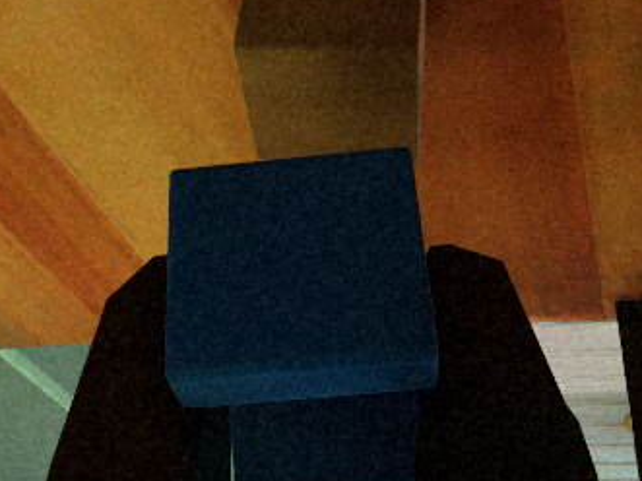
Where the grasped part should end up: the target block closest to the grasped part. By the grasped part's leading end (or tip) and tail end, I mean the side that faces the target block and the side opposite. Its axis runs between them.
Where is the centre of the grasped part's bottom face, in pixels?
[310, 271]
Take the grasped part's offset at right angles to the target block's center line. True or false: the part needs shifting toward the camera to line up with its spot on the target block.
False
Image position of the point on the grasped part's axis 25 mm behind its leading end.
[321, 435]
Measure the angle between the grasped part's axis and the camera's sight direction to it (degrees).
61°
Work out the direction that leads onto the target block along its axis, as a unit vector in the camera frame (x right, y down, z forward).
[0.11, -0.84, 0.54]
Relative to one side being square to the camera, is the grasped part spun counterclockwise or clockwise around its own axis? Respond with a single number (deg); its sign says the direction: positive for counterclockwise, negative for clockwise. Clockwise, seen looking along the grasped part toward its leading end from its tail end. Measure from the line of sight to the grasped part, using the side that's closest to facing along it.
3
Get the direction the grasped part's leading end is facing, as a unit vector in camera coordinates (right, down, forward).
[-0.05, -0.85, 0.53]
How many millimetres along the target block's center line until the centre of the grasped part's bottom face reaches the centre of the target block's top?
31.3 mm
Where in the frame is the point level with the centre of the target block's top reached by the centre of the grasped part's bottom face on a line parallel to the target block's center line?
[329, 106]
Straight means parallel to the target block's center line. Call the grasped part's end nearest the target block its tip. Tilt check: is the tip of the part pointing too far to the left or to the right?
left
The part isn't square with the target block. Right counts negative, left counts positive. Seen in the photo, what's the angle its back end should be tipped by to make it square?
9°
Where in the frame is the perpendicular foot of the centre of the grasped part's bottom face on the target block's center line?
[312, 274]
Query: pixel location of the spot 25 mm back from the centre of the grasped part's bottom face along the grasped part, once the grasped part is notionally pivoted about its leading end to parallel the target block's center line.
[291, 433]
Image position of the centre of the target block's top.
[331, 109]
